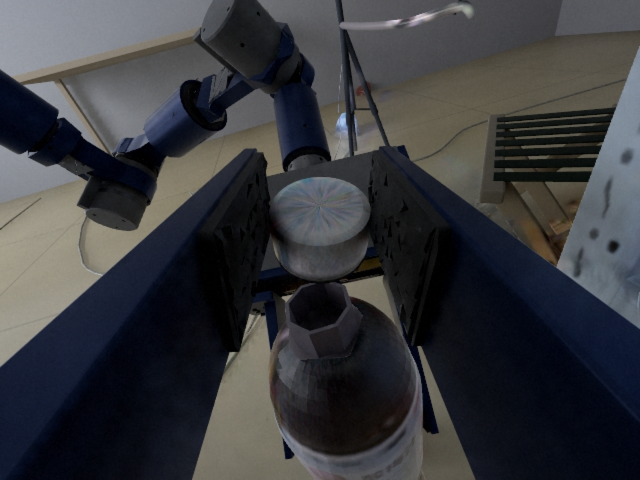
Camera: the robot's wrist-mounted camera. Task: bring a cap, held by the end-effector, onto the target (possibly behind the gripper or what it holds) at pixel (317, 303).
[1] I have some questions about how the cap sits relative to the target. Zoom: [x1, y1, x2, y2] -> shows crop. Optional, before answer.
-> [260, 140, 470, 350]
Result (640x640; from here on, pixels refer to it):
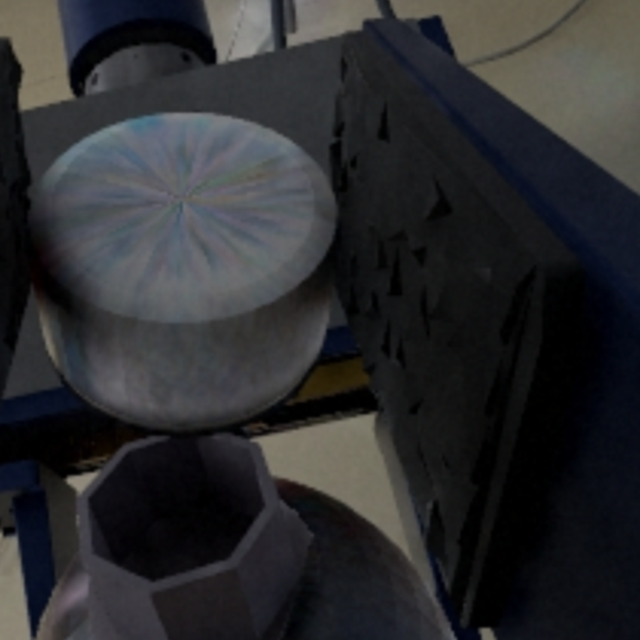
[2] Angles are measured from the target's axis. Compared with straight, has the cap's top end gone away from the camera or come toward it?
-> Toward
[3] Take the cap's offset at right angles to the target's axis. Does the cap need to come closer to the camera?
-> Yes.
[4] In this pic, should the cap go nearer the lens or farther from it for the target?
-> Nearer
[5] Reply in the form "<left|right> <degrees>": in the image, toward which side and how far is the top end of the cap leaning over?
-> right 8.0
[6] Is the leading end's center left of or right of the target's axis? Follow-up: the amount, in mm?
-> Right, 8 mm
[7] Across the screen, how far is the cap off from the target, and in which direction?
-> 8 mm to the right
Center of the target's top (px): (173, 499)
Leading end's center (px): (184, 319)
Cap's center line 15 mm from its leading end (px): (181, 224)
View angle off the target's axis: 42.9°
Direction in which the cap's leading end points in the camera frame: [0.03, 0.66, 0.75]
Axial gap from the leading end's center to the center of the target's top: 22 mm
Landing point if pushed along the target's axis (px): (221, 452)
